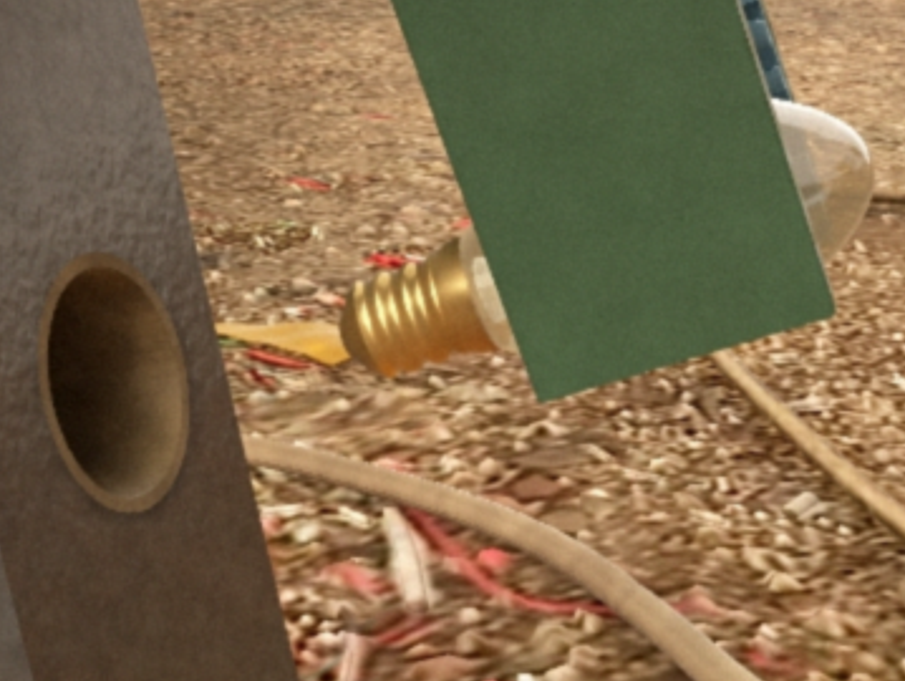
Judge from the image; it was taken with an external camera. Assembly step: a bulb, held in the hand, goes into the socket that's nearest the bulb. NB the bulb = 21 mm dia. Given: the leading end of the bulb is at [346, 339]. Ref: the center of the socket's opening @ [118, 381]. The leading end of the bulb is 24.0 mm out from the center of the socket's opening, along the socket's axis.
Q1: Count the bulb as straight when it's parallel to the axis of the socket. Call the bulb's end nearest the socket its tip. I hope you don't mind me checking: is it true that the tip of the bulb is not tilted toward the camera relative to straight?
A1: No

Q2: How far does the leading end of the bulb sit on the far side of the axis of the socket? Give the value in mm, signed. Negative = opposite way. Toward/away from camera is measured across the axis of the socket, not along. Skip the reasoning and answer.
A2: 0.1

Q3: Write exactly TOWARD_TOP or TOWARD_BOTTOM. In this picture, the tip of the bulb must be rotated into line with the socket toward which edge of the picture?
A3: TOWARD_TOP

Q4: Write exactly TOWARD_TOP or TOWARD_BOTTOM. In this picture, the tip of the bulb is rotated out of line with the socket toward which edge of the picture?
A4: TOWARD_BOTTOM

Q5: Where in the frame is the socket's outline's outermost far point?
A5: [178, 371]

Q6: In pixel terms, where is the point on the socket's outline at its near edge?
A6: [50, 393]

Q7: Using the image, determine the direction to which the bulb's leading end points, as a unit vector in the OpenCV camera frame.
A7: [-0.91, 0.31, 0.27]

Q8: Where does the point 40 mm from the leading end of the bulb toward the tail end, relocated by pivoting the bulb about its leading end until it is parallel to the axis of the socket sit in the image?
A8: [788, 262]

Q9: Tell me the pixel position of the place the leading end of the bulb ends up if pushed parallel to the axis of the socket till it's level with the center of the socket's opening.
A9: [118, 379]

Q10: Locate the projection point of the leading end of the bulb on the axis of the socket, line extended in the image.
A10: [346, 342]
